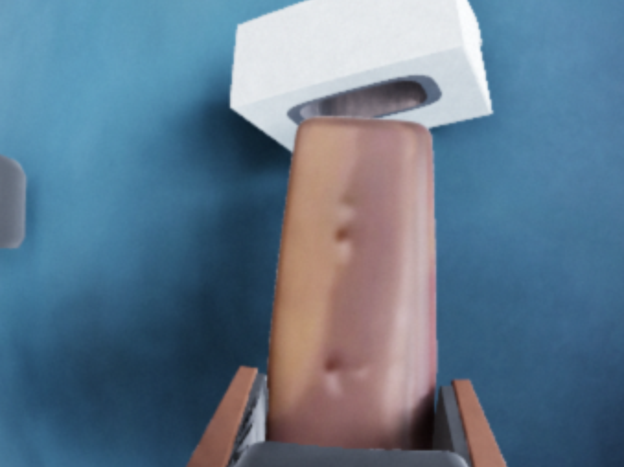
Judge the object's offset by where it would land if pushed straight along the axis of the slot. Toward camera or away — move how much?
11 mm away from the camera.
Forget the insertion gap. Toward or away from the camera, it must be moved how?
Away from the camera
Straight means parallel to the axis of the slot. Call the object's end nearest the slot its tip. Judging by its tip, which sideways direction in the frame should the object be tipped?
Left
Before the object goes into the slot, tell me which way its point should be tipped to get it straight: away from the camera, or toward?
Away
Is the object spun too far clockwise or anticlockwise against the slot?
clockwise
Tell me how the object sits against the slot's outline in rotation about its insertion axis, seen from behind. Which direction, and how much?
Clockwise, 23 degrees
